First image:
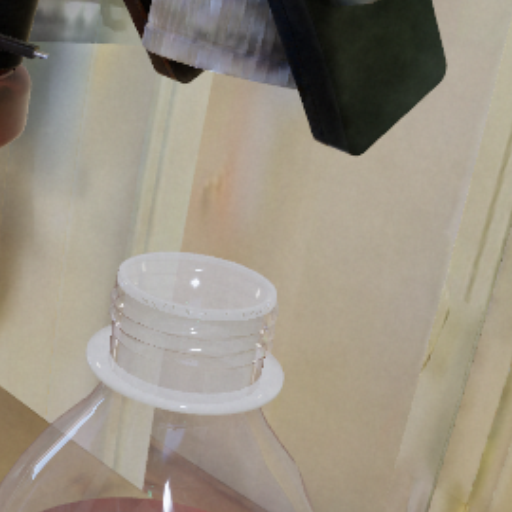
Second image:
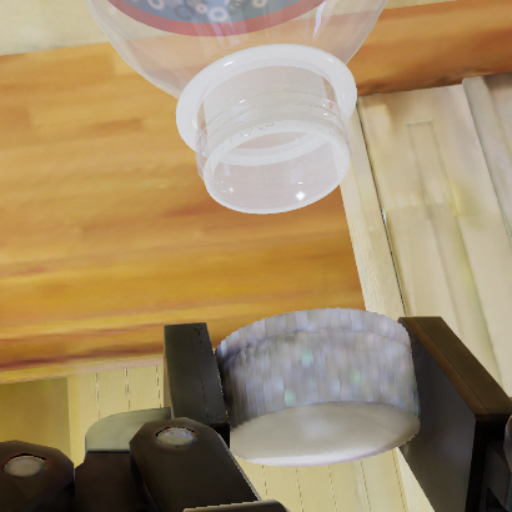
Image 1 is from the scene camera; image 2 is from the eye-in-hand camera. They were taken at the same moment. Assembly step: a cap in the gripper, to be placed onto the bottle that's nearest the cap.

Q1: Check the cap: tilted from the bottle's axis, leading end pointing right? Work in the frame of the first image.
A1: no
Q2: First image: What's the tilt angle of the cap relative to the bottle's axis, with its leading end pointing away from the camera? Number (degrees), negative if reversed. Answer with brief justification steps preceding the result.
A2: If it were straight, the cap would be seen about 83° from end-on
It's seen about 84° from end-on
Its rear end leans 84 - 83 = 1° away from the camera, so its leading end points towards the camera
So: -1
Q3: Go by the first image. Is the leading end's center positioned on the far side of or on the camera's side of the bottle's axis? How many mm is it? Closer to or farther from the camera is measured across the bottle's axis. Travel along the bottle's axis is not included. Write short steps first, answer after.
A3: The first image: leading end at [242, 66], bottle at [198, 279]
The second image: leading end at [309, 349], bottle at [277, 173]
Let g be the gap along the axis, d the offset away from the first image's camera, and s the offset to the right in the first image
s ≈ 0.5 mm
In the first image it looks 31.7 mm out along the axis: 0.94 g + 0.35 d = 31.7
In the second image it looks 0.4 mm across the axis (right is positive): 0.56 d - 0.83 s = 0.4
Solving: g = 33.2 mm, d = 1.5 mm
So: far side, 1.5 mm
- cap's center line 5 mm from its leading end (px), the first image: [250, 33]
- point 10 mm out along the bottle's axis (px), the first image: [209, 218]
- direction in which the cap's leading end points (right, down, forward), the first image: [-0.26, 0.90, 0.34]
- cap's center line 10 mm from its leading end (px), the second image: [317, 409]
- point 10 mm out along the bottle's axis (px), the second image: [285, 221]
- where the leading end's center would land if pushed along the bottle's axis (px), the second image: [280, 178]
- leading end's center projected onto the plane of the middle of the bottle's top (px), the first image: [202, 277]
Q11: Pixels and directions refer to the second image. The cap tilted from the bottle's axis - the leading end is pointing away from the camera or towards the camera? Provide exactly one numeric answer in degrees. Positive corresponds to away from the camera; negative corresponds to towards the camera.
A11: -2
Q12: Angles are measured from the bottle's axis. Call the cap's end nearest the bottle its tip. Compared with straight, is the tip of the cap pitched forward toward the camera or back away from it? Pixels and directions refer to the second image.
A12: The tip is pitched forward toward the camera.
